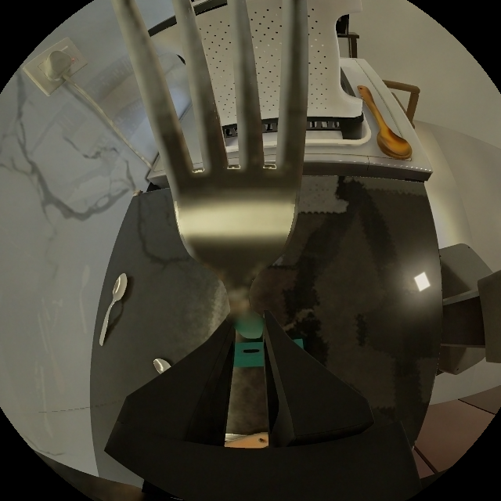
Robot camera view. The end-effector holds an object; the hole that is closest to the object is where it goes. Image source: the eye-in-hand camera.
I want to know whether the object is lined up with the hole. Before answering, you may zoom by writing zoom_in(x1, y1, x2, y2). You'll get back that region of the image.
zoom_in(210, 280, 310, 380)
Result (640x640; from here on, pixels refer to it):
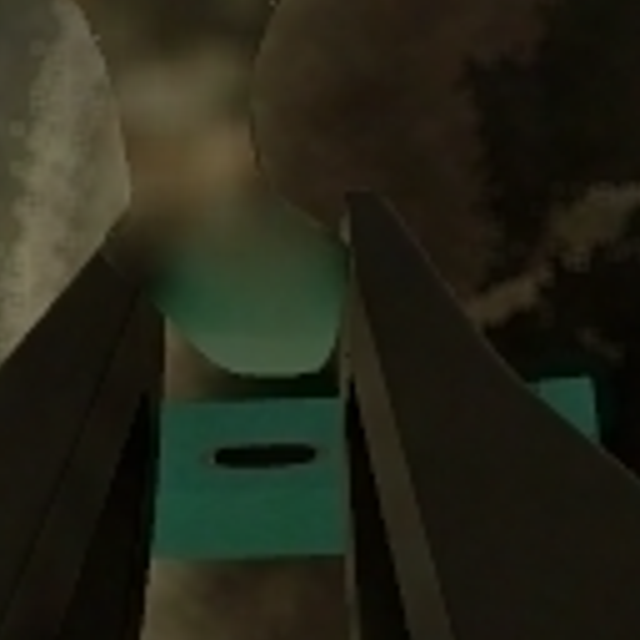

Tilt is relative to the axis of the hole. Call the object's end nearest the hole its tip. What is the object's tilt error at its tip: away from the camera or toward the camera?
The tip is off by 17° away from the camera.

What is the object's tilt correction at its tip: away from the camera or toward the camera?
The tip needs 17° toward the camera.

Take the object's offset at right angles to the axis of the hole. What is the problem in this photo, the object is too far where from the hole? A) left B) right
B

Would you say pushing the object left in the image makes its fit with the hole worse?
No
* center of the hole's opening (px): [263, 456]
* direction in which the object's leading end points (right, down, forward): [0.05, 0.52, 0.85]
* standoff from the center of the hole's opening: 32 mm
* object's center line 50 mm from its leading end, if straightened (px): [222, 163]
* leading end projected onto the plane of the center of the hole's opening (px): [297, 454]
